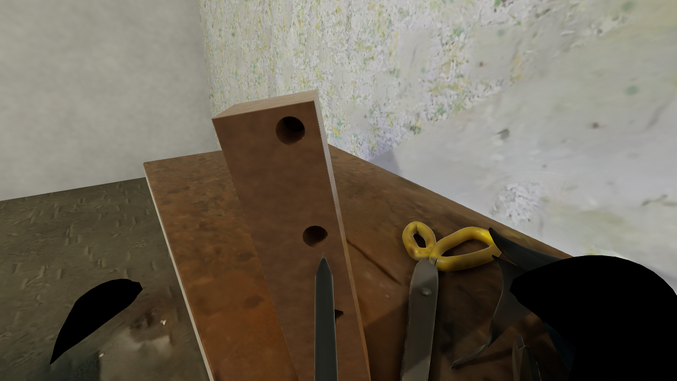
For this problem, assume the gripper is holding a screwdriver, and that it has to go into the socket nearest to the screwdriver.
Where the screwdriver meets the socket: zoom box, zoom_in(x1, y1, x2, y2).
zoom_in(270, 190, 400, 320)
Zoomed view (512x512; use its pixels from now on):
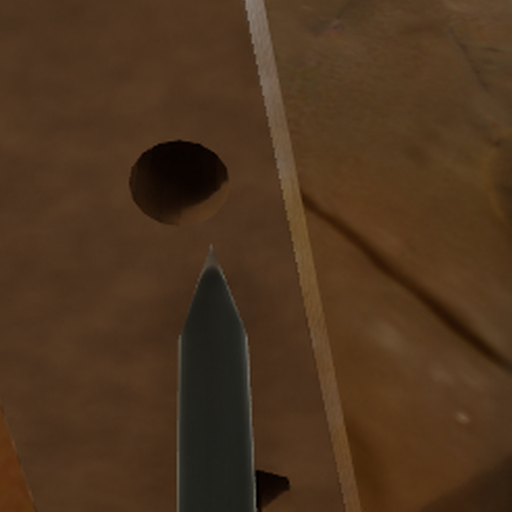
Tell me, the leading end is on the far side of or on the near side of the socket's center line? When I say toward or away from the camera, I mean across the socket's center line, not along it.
near side
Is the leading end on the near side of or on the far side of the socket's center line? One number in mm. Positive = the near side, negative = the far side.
+1.8
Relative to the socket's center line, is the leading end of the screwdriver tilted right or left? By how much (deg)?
left, 3 degrees
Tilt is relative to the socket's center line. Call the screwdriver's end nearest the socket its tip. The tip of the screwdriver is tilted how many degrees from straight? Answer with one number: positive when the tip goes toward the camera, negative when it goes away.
+8°
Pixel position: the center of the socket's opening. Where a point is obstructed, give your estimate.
(179, 184)
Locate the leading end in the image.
(210, 243)
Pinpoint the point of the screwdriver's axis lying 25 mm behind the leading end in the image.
(217, 466)
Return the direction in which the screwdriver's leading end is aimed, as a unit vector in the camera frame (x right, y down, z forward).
[-0.06, -0.54, 0.84]
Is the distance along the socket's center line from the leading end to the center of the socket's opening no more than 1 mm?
no
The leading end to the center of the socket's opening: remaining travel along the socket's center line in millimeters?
12.9 mm
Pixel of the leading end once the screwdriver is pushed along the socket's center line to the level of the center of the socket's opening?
(213, 171)
